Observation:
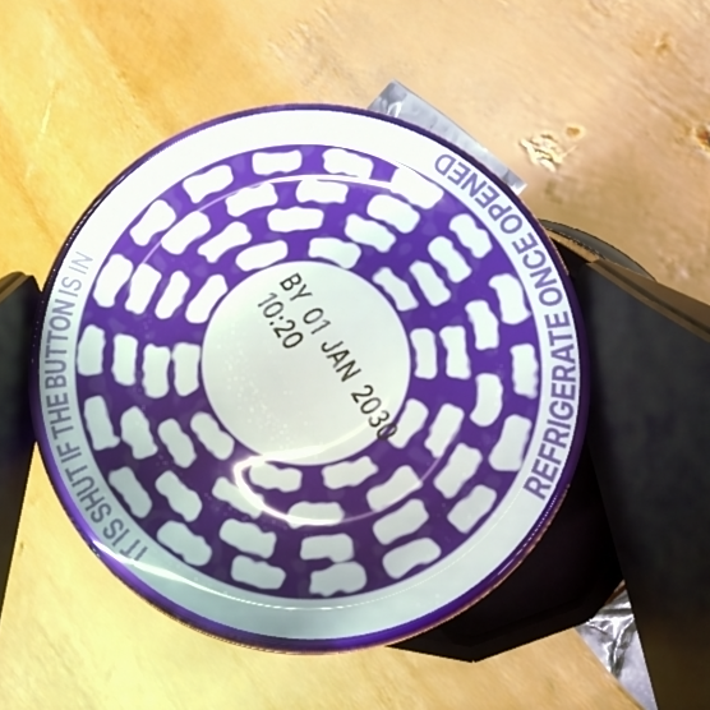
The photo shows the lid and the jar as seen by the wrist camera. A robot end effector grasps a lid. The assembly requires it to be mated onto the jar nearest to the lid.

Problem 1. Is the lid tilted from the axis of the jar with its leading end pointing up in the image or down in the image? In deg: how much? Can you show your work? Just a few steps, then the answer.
Leading end at (302, 372)
10 mm back along its center line: (306, 355)
If it were straight, that would be at (281, 369)
The difference has a component of 13.4 px up in the image
At about 8.74 px/mm, that's 13.4 / 8.74 = 1.5 mm
Its tail end leans asin(1.5 / 10) = 9° that way, so its leading end points down in the image
=> 9° down
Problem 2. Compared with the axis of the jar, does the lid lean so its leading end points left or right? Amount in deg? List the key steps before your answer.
Leading end at (302, 372)
10 mm back along its center line: (306, 355)
If it were straight, that would be at (281, 369)
The difference has a component of 23.9 px right
At about 8.48 px/mm, that's 23.9 / 8.48 = 2.8 mm
Its tail end leans asin(2.8 / 10) = 16° that way, so its leading end points left
=> 16° left
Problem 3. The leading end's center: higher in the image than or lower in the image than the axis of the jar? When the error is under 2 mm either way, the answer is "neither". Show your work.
Leading end at (302, 372), jar at (431, 429)
Gap along the axis ≈ 14.1 mm
Pushed straight on, it lands at (328, 375)
Its miss has a component of 54.1 px up in the image
Scale that way ≈ 7.4 px/mm
Offset = 54.1 / 7.4 = 7.3 mm
=> higher
